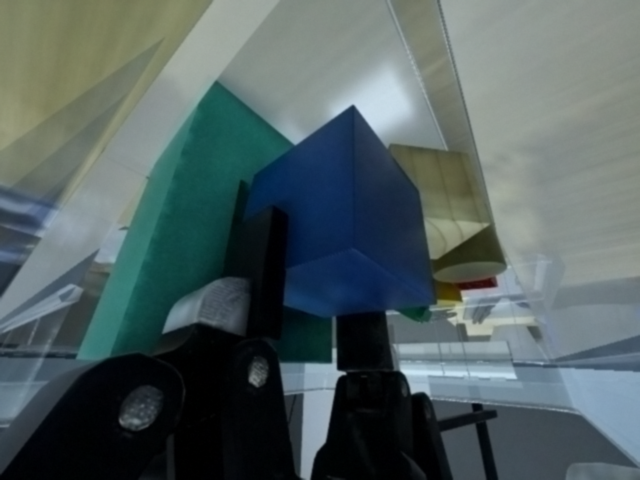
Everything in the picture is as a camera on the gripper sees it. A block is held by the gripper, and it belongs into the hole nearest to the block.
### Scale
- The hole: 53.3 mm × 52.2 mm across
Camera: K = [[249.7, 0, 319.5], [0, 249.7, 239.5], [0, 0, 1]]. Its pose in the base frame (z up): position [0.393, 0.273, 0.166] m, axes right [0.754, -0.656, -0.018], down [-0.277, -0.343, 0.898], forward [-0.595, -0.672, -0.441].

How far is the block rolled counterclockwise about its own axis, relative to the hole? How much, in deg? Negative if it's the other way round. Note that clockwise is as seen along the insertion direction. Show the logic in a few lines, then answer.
Across its leading end, its midline runs from [282, 305] to [296, 204]
Matched to the hole, that would run from [285, 305] to [293, 202]
So it's rolled about 4° clockwise
Answer: -4
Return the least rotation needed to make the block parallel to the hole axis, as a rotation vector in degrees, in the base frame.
[0, 0, 0]
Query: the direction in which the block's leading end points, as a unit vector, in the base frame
[-1.00, 0.00, 0.00]
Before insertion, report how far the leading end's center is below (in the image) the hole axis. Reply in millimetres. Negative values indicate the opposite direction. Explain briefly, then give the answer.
Leading end at [290, 249], hole at [281, 251]
Gap along the axis ≈ 6.3 mm
Pushed straight in, it lands at [281, 252]
Its miss has a component of 0.8 px toward the bottom of the picture
Scale that way ≈ 2.13 px/mm
Offset = 0.8 / 2.13 = 0.4 mm
Answer: 0.4
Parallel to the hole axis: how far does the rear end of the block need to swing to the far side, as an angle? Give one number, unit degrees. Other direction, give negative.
0
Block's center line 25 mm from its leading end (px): [333, 233]
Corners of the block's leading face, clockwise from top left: [253, 174], [328, 226], [323, 317], [225, 287]
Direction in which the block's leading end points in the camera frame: [-0.76, 0.27, 0.60]
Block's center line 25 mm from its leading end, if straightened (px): [333, 232]
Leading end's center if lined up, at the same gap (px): [290, 248]
